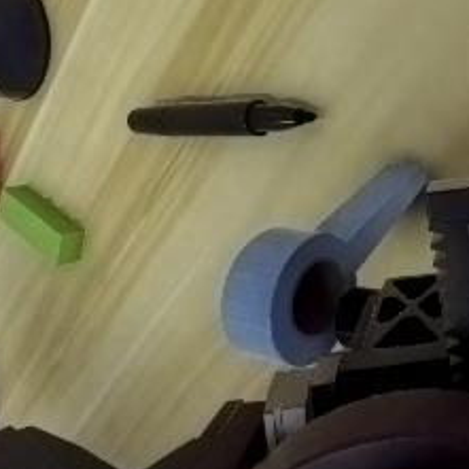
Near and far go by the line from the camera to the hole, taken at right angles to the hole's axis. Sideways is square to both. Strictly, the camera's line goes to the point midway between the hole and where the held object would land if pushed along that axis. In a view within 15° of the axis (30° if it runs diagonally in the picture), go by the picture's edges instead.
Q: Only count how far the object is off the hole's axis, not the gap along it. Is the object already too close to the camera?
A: No
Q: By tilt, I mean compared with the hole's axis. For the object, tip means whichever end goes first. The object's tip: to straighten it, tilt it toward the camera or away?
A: Toward, by 4.0°.
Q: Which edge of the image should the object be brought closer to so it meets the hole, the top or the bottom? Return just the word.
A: top
